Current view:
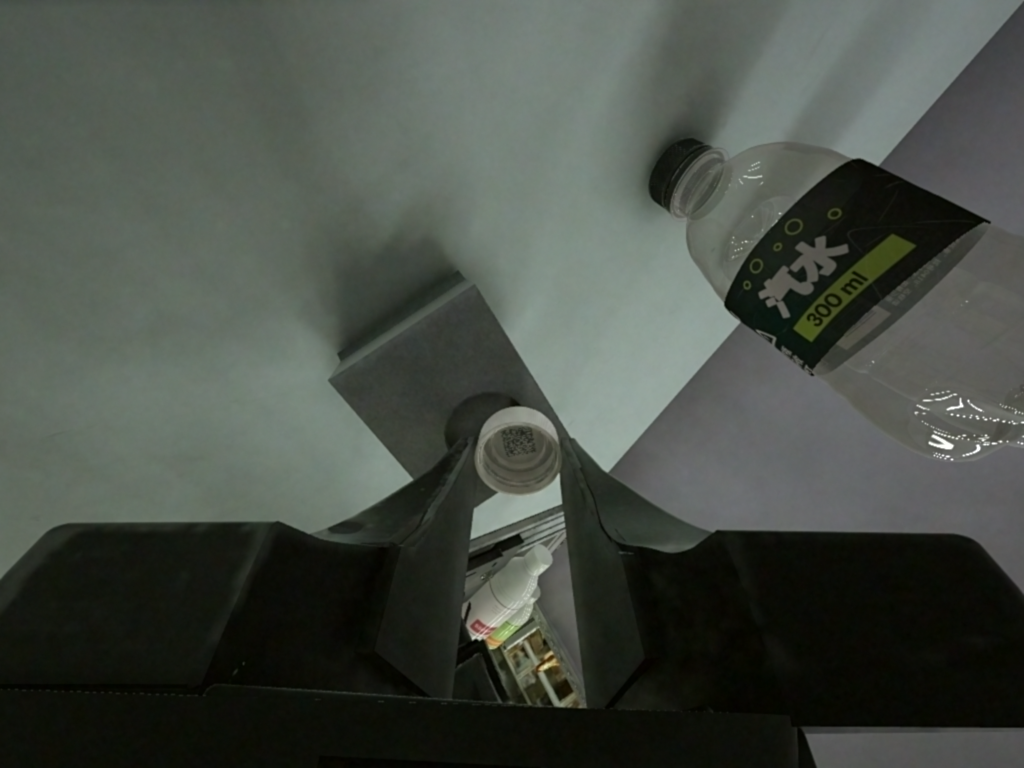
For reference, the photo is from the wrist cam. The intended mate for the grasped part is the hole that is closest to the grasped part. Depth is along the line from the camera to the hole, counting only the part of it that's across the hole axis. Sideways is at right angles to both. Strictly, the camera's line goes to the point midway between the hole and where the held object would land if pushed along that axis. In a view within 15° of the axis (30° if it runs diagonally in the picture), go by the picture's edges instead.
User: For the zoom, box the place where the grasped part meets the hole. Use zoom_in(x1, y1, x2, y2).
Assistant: zoom_in(380, 370, 580, 570)
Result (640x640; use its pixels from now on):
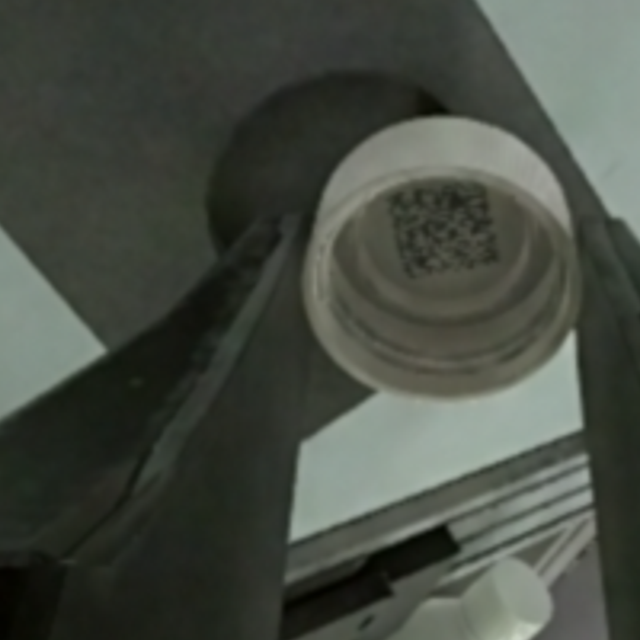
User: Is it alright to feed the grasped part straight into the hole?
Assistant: Not yet. Tilt the grasped part's back end 15° to the right, pivoting on its leading end. Shift the grasped part 9.4 mm to the left and 4.2 mm nearer to the camera. Then guide it straight in.
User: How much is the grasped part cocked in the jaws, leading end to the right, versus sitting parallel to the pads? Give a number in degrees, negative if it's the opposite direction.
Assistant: 0
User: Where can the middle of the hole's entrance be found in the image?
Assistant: (344, 199)
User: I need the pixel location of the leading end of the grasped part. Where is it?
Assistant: (443, 224)
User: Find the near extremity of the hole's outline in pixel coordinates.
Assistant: (286, 84)
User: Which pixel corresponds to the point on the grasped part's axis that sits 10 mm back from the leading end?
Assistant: (442, 270)
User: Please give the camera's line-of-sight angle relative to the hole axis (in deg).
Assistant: 26°
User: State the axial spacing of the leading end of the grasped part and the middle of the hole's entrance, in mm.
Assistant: 9.2 mm
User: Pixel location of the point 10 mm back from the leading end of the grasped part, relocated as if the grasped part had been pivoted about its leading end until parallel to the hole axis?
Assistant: (465, 263)
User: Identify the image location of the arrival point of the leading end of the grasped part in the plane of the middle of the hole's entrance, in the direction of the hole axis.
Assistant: (426, 193)
